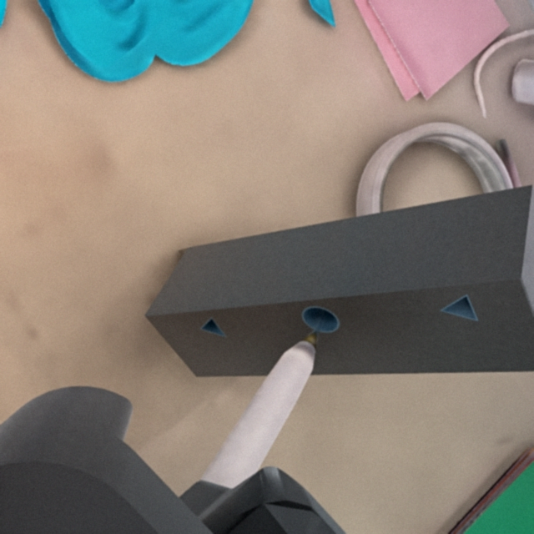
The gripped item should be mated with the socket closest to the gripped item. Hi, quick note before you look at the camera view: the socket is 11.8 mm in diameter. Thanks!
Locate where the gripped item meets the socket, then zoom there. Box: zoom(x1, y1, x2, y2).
zoom(190, 220, 410, 440)
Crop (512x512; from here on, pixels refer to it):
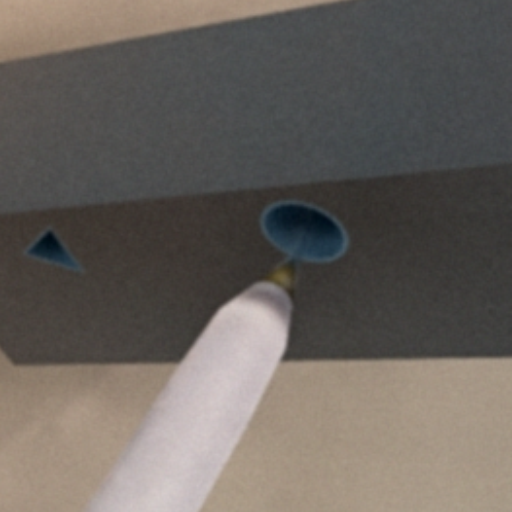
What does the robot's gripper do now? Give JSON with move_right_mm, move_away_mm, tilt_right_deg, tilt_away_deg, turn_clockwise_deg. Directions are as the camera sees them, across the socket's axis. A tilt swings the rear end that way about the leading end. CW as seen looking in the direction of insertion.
{"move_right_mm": -0.3, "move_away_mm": 4.3, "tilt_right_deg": 7, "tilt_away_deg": 11, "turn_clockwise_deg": 0}
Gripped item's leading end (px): [296, 255]
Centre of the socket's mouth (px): [303, 231]
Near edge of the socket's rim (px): [313, 208]
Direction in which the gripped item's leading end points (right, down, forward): [0.42, -0.50, 0.76]
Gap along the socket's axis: 8 mm
